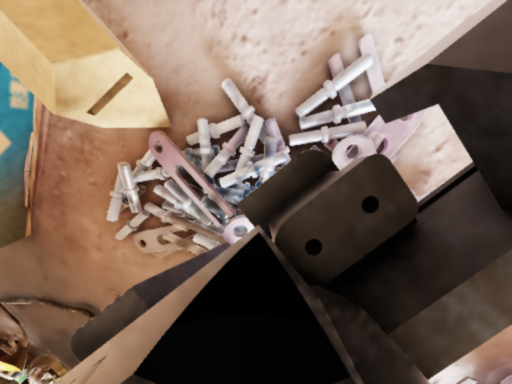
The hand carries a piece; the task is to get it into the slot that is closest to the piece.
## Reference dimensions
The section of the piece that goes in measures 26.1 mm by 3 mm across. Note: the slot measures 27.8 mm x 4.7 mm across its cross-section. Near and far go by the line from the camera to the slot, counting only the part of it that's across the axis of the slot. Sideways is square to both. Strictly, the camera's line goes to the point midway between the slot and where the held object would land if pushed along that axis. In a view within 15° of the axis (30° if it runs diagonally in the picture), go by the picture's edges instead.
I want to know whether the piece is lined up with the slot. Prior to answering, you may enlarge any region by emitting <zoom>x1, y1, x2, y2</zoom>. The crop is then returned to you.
<zoom>20, 0, 280, 260</zoom>
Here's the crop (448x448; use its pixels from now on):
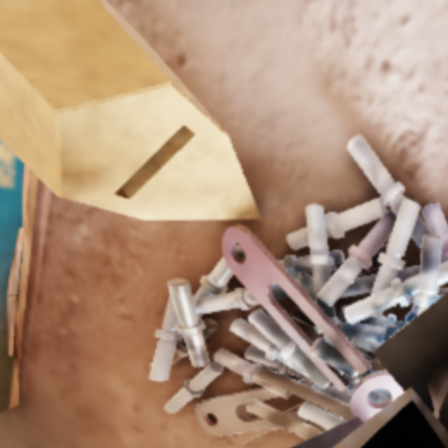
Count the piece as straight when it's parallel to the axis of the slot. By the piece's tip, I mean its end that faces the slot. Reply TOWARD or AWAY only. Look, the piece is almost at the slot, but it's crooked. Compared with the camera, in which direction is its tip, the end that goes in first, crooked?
TOWARD
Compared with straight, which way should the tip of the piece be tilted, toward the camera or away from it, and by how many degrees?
Away from the camera, 14°
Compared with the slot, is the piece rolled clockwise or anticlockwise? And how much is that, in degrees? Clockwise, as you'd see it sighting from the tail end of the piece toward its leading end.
anticlockwise, 9 deg
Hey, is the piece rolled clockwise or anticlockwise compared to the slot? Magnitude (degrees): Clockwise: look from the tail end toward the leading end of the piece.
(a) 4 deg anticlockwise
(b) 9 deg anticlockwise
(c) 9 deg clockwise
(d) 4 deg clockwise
b
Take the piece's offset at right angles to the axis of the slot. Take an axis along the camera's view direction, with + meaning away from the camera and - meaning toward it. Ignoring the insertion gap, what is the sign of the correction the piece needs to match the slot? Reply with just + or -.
-
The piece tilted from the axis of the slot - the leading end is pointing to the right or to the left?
left
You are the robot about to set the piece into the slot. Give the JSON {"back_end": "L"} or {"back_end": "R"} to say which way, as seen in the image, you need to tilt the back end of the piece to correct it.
{"back_end": "L"}
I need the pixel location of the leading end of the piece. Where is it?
(362, 380)
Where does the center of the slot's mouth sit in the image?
(155, 163)
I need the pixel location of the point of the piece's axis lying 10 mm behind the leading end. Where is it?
(379, 396)
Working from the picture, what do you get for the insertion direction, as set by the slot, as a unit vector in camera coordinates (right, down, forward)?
[-0.65, -0.75, -0.14]
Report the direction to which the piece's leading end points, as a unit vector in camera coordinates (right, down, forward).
[-0.61, -0.70, -0.38]
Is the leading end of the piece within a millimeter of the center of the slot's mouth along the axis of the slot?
no
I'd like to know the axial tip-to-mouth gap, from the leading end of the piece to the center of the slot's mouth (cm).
8.84 cm
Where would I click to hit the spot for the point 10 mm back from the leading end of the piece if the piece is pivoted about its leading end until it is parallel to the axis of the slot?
(380, 399)
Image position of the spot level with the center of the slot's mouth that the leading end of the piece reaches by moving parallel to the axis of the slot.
(183, 187)
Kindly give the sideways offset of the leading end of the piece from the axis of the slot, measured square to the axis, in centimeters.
1.35 cm
